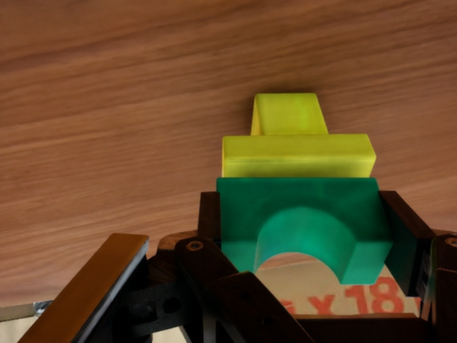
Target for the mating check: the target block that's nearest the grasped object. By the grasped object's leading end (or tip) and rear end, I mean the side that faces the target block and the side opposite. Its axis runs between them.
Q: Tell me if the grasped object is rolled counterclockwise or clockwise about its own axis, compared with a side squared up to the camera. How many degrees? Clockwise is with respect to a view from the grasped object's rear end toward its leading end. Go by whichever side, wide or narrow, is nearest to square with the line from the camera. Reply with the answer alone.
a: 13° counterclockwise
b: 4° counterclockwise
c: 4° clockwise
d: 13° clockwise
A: d
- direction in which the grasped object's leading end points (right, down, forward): [-0.02, -0.73, 0.69]
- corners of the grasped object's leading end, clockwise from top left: (216, 176), (376, 176), (358, 222), (216, 222)
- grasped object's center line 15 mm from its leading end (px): (296, 231)
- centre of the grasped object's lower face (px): (291, 200)
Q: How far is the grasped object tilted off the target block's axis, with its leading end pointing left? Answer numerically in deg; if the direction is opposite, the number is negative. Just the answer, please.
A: -2
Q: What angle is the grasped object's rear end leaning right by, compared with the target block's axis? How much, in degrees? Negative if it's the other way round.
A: -2
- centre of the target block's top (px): (296, 183)
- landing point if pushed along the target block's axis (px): (288, 185)
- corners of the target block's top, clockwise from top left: (223, 159), (378, 156), (360, 204), (222, 207)
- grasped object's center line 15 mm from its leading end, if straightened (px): (297, 231)
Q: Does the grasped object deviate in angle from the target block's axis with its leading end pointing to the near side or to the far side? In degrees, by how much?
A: 0°
